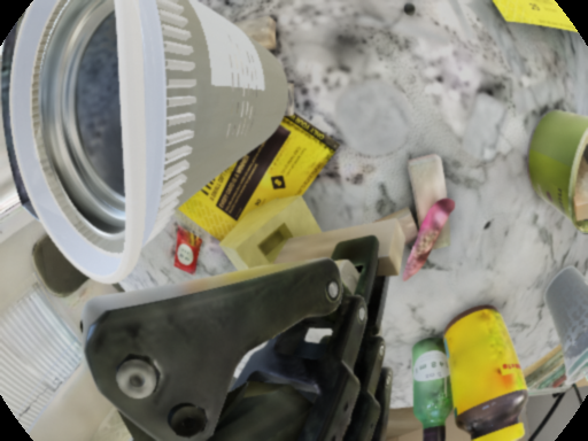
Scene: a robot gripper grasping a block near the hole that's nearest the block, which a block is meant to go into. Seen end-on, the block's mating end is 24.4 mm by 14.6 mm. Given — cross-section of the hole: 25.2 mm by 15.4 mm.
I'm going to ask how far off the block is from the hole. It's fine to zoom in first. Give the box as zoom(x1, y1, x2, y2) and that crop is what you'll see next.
zoom(240, 200, 460, 420)
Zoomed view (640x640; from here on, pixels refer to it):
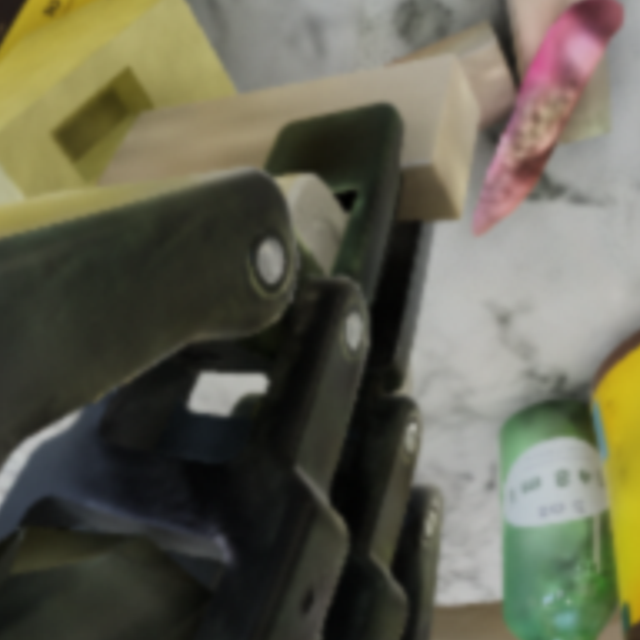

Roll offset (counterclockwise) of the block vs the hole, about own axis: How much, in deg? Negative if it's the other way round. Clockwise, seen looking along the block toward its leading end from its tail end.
8

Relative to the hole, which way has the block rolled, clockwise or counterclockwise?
counterclockwise

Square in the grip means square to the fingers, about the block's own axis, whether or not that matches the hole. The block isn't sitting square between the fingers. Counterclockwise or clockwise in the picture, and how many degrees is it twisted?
Counterclockwise, 7°

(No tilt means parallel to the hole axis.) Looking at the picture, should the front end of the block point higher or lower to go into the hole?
higher

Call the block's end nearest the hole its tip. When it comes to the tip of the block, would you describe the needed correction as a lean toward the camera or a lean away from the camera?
Away

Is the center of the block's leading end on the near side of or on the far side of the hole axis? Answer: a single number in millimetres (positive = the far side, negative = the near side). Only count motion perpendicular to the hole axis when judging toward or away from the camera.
6

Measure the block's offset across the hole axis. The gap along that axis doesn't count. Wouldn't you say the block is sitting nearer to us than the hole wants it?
No

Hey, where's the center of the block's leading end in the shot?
(134, 171)

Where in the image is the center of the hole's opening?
(107, 124)

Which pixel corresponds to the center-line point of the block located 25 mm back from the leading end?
(220, 162)

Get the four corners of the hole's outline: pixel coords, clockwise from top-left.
(49, 132), (128, 64), (161, 116), (86, 185)

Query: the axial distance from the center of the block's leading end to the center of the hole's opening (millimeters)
5

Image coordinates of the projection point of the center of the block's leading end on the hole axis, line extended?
(119, 125)

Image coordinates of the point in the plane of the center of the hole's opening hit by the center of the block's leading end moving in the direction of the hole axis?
(123, 168)
